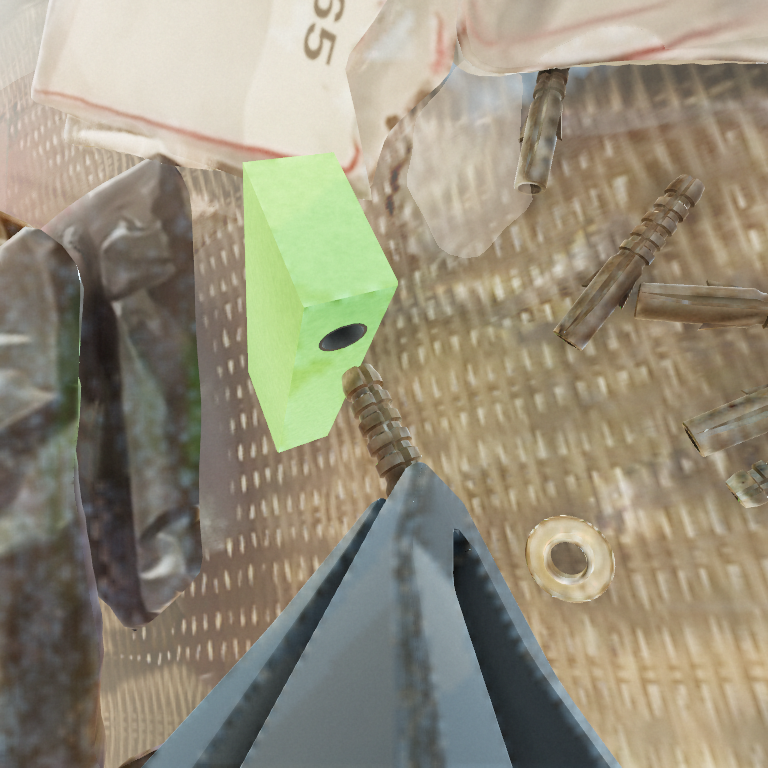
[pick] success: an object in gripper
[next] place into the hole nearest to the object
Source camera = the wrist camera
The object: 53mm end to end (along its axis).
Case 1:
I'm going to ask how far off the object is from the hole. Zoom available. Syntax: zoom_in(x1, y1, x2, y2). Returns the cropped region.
zoom_in(310, 310, 540, 540)
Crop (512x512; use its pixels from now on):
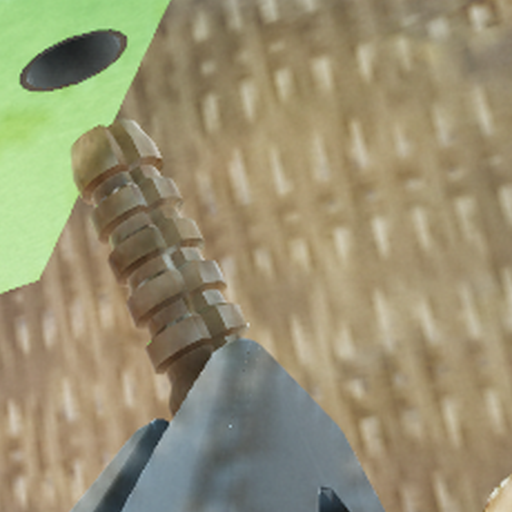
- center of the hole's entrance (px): [73, 61]
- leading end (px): [102, 137]
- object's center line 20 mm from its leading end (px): [186, 315]
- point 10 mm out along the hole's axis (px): [112, 150]
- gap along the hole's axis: 7 mm
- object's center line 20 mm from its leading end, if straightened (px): [182, 321]
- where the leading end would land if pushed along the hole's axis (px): [74, 74]
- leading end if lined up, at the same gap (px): [102, 126]
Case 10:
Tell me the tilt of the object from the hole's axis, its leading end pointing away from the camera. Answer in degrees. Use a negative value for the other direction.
+6
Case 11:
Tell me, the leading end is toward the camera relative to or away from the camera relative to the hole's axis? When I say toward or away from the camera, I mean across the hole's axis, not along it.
away
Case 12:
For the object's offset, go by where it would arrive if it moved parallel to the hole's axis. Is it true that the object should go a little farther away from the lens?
No
